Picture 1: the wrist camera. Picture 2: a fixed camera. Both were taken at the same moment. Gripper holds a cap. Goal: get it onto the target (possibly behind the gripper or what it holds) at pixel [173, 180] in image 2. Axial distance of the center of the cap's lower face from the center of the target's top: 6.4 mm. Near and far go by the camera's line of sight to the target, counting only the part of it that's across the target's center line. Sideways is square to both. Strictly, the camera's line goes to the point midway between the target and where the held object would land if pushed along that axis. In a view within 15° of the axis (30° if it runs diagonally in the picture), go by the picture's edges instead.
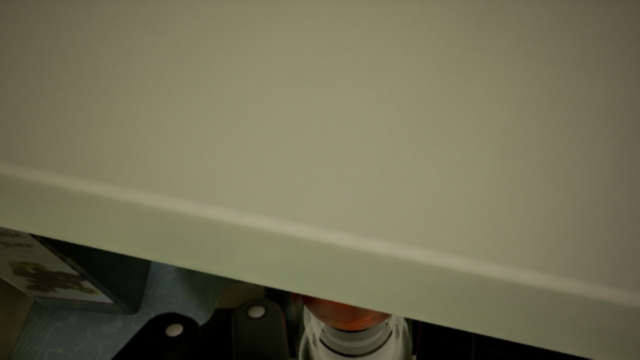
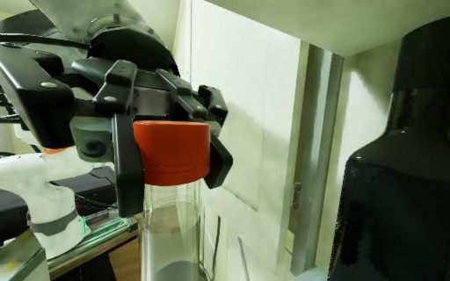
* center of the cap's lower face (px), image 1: (352, 276)
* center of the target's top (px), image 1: (351, 297)
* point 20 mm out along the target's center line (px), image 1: (349, 274)
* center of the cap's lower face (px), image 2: (175, 170)
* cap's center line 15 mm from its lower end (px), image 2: (175, 138)
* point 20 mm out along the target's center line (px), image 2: (173, 140)
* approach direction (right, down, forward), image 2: [-0.04, 0.99, 0.13]
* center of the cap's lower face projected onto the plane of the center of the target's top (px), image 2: (175, 183)
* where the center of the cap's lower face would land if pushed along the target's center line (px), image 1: (352, 283)
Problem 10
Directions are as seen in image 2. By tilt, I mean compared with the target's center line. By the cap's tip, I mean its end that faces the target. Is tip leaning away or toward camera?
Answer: away
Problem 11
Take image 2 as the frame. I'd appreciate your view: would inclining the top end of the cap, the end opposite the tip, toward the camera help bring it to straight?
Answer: No
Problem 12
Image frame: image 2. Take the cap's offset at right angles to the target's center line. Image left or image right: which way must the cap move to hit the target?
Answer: Image left
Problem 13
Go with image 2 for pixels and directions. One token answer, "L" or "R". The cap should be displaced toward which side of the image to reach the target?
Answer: L
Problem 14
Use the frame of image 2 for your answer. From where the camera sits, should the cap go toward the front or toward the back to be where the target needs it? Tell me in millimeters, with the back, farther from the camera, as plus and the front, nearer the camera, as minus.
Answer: +4.1 mm
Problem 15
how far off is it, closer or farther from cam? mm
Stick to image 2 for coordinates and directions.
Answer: closer, 4.1 mm
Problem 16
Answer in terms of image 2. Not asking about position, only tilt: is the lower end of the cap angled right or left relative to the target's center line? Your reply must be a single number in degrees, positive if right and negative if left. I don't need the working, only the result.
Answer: 0
